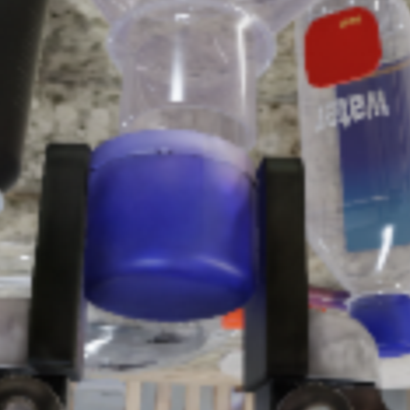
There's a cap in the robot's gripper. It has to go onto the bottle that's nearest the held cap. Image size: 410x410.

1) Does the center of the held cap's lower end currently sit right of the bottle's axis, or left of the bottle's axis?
left
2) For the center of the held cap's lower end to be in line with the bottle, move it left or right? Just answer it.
right
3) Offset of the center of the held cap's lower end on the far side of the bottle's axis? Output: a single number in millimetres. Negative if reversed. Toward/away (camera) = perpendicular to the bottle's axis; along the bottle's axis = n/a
0.6
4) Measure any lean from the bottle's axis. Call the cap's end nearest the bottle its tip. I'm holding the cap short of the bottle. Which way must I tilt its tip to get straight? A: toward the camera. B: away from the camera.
A
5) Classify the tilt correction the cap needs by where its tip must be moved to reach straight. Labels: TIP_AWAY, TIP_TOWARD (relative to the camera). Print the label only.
TIP_TOWARD
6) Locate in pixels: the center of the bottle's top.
[187, 137]
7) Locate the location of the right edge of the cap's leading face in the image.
[255, 176]
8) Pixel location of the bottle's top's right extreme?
[257, 140]
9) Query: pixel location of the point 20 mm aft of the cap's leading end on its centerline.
[166, 280]
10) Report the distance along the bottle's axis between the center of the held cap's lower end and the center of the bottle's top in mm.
7.3 mm
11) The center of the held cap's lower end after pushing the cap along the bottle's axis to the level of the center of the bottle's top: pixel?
[171, 138]
